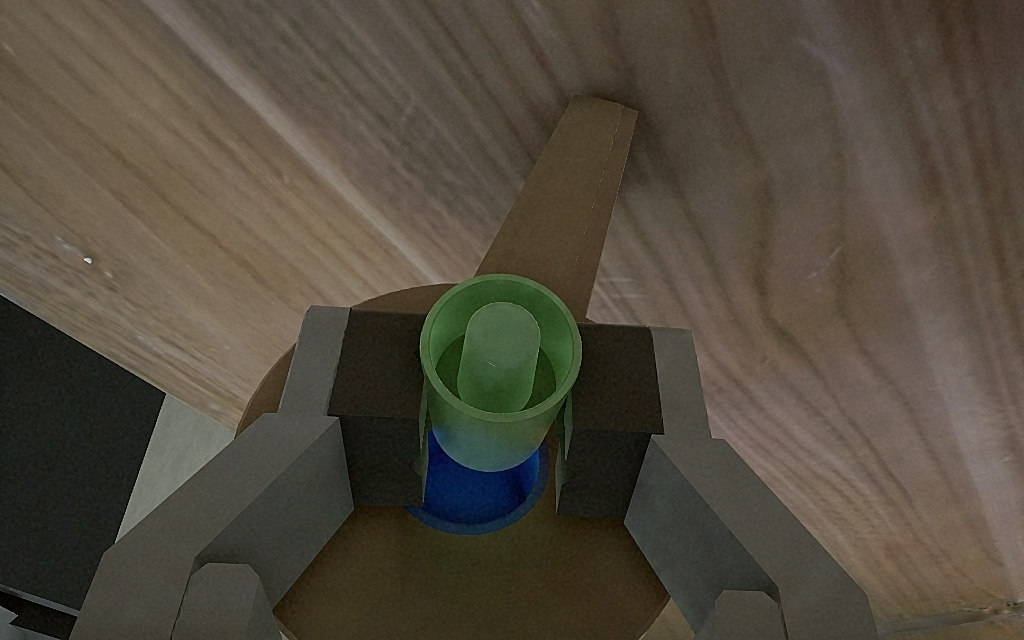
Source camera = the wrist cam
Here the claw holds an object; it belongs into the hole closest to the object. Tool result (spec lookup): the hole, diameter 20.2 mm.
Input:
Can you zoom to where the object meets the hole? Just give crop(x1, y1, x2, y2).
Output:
crop(310, 120, 820, 630)
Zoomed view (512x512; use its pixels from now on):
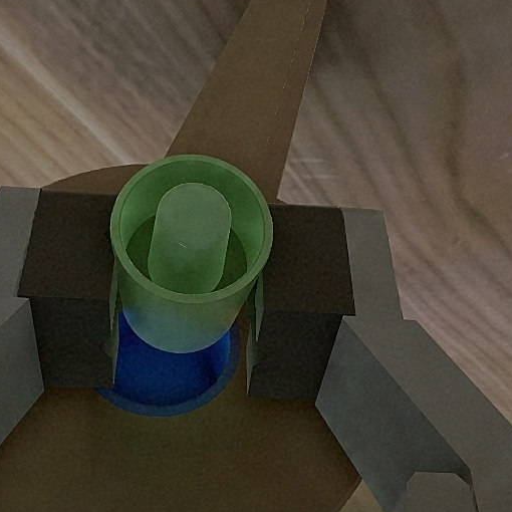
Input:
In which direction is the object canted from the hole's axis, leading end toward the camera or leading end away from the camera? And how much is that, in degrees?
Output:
14° away
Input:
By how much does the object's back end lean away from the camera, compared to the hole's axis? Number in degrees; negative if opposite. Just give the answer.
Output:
-14
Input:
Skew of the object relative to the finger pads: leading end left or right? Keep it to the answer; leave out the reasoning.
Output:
left
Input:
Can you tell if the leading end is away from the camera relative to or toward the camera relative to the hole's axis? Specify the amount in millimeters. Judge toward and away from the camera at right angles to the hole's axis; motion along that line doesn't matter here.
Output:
1.7 mm away
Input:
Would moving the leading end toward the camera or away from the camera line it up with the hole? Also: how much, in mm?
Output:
1.7 mm toward
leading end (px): (180, 295)
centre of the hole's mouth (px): (158, 338)
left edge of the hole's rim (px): (87, 329)
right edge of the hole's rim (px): (230, 347)
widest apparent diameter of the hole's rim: 144 px
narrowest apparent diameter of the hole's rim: 128 px
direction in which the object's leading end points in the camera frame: [-0.08, 0.42, 0.91]
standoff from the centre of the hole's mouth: 9.2 mm
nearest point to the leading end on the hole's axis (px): (162, 304)
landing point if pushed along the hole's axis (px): (175, 329)
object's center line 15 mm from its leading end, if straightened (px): (189, 228)
